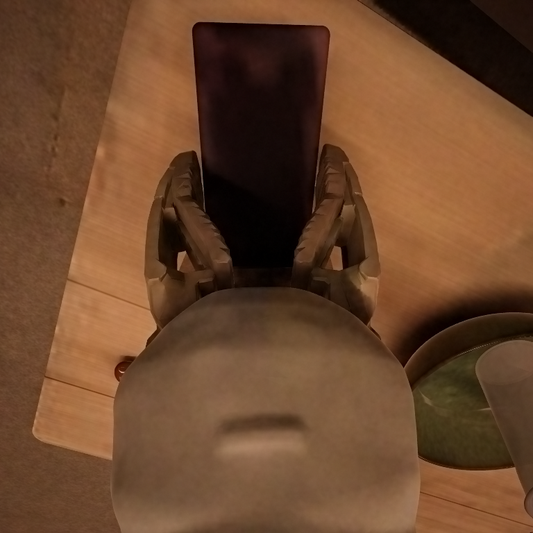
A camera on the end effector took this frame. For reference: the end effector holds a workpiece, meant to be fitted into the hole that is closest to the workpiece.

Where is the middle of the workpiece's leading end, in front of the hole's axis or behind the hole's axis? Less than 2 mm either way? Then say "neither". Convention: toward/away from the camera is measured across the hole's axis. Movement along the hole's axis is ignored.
In front
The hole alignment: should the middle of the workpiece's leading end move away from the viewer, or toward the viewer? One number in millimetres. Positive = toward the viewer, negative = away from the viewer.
-4.8
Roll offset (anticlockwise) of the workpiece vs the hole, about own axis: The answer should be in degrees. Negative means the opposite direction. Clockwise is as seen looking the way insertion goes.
+1.4
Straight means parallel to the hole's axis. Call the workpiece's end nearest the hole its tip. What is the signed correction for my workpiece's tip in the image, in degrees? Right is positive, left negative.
3.2°
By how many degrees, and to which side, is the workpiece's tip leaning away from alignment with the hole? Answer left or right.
3.2 degrees, left
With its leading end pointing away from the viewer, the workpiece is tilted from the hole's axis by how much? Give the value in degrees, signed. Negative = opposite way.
-0.2
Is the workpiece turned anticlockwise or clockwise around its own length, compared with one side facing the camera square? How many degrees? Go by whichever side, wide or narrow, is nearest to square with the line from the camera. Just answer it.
0.5° clockwise
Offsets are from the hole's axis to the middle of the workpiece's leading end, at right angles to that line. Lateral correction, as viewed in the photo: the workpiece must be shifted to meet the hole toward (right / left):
Right
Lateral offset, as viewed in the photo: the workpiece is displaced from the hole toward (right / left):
Left
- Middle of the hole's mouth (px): (262, 259)
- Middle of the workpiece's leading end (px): (258, 260)
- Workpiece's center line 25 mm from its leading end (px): (258, 226)
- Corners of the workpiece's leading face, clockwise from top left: (213, 251), (302, 253), (305, 269), (210, 267)
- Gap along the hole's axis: 2.3 mm
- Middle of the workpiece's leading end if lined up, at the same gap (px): (262, 256)
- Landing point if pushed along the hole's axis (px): (258, 263)
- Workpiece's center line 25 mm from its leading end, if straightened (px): (256, 226)
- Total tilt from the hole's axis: 3.2°
